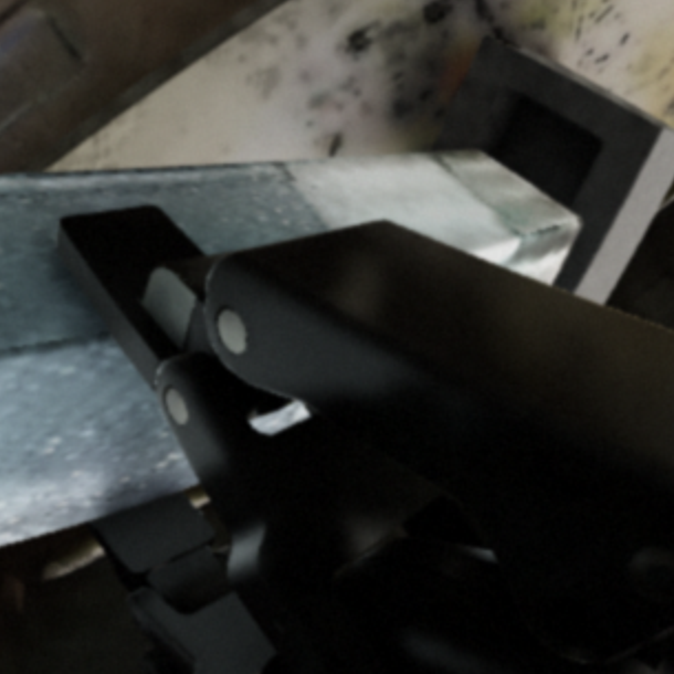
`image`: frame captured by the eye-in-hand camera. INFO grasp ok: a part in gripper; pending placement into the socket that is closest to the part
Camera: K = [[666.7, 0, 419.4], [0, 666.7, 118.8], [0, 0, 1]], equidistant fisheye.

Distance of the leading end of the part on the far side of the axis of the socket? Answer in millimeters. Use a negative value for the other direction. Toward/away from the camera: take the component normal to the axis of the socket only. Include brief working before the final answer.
Leading end at (496, 246), socket at (519, 174)
Gap along the axis ≈ 22.8 mm
Pushed straight in, it lands at (530, 246)
Its miss has a component of 15.7 px closer to the camera
Scale that way ≈ 2.2 px/mm
Offset = 15.7 / 2.2 = 7.1 mm
=> -7.1

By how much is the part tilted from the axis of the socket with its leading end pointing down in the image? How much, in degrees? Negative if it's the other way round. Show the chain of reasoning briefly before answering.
Leading end at (496, 246)
50 mm back along its center line: (402, 272)
If it were straight, that would be at (398, 248)
The difference has a component of 23.7 px down in the image
At about 3.38 px/mm, that's 23.7 / 3.38 = 7.0 mm
Its rear end leans asin(7.0 / 50) = 8° that way, so its leading end points up in the image
=> -8

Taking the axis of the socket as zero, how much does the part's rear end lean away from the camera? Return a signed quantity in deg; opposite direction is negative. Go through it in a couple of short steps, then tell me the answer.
Leading end at (496, 246)
50 mm back along its center line: (402, 272)
If it were straight, that would be at (398, 248)
The difference has a component of 4.3 px closer to the camera
At about 2.51 px/mm, that's 4.3 / 2.51 = 1.7 mm
Its rear end leans asin(1.7 / 50) = 2° that way, so its leading end points farther from the camera
=> -2

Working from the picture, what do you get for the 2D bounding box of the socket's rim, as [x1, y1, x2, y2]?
[445, 82, 604, 271]

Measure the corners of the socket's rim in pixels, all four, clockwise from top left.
(503, 82), (604, 140), (535, 271), (445, 202)

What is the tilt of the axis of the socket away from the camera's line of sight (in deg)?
33

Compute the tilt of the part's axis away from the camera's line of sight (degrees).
35

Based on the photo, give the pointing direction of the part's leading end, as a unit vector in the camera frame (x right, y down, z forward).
[0.64, 0.00, 0.77]
